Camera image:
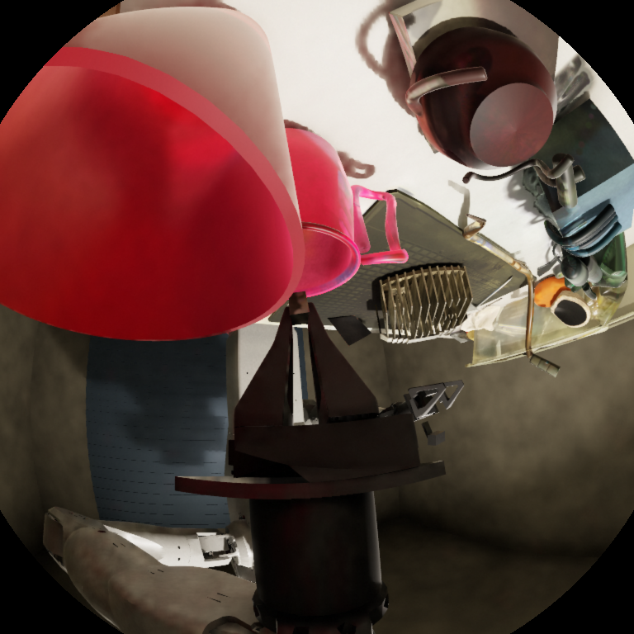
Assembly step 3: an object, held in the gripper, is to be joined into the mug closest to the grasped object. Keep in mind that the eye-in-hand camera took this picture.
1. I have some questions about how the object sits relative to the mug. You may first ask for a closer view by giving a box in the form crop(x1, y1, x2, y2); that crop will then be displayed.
crop(180, 140, 420, 380)
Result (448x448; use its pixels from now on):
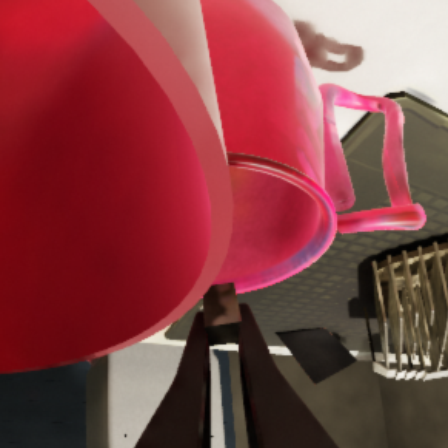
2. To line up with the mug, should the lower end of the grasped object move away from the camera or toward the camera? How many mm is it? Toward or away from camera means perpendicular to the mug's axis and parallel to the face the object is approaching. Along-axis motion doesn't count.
Away, 5.4 mm
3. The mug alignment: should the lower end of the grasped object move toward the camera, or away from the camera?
Away
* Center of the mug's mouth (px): (201, 243)
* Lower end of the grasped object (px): (218, 296)
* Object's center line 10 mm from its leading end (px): (220, 324)
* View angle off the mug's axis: 61 deg
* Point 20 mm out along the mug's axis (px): (204, 296)
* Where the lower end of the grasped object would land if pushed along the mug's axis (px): (214, 234)
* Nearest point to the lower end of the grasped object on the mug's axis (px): (204, 303)
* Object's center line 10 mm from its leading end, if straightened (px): (220, 325)
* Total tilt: 4 deg
